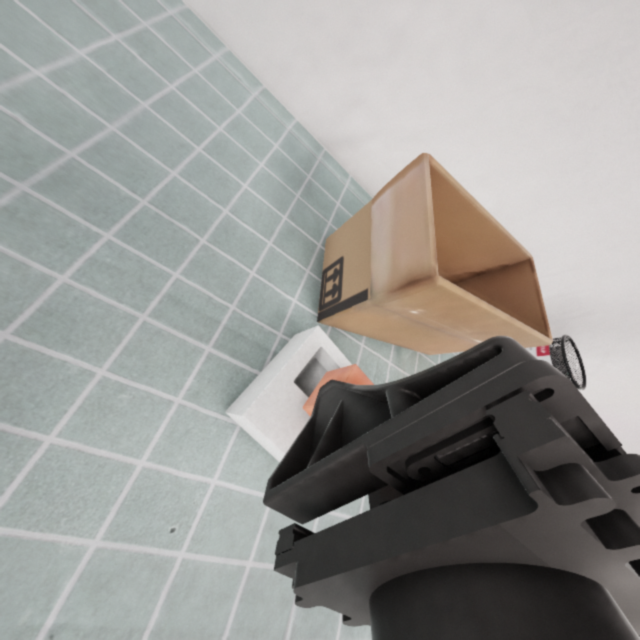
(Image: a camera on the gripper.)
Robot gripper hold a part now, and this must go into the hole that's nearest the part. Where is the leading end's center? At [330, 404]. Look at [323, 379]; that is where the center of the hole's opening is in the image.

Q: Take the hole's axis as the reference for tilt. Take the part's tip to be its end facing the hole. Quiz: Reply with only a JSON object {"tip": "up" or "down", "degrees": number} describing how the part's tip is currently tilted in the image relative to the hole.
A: {"tip": "down", "degrees": 4.3}
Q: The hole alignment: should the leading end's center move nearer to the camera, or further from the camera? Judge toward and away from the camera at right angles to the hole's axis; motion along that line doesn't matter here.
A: Nearer
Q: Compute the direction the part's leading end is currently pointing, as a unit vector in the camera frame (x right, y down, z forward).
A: [-0.57, 0.31, 0.76]
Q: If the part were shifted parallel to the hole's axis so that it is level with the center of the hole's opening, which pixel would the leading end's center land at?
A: [328, 404]
